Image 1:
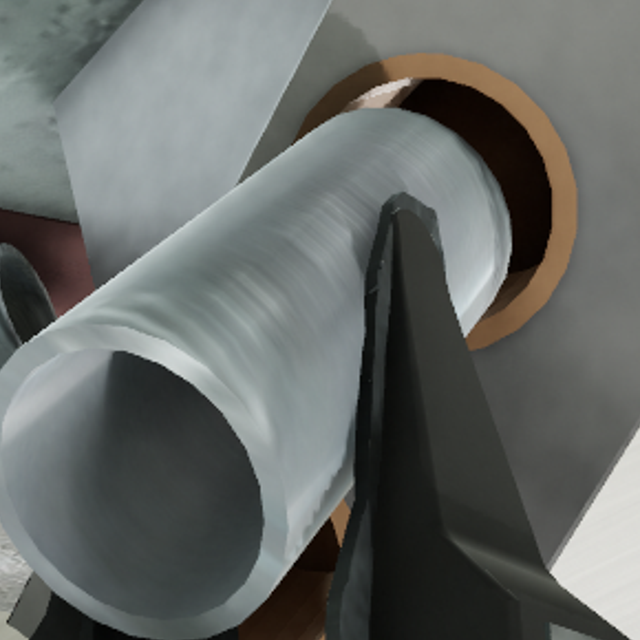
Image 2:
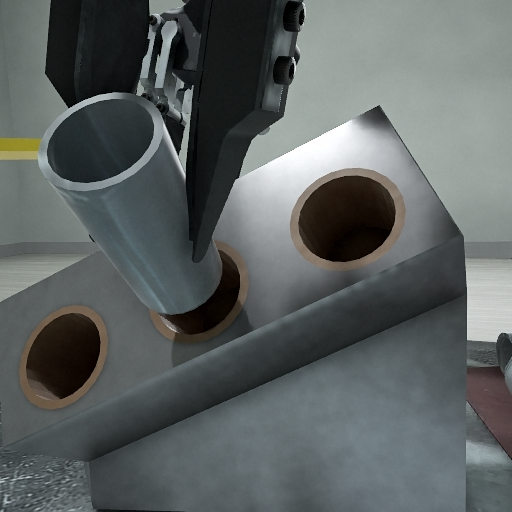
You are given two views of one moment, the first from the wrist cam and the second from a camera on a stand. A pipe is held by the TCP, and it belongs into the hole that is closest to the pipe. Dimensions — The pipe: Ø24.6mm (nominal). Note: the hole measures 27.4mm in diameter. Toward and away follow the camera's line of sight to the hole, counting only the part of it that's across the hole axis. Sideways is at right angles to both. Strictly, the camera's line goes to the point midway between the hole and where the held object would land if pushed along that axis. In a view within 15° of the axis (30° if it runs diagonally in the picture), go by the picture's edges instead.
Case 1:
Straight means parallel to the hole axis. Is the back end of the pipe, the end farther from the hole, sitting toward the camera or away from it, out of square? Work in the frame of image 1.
Away from it
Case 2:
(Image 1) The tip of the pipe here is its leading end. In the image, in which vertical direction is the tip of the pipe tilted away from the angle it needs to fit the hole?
Up
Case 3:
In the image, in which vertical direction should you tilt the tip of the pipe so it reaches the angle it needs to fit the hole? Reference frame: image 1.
Down
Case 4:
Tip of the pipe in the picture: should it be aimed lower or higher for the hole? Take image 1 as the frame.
lower
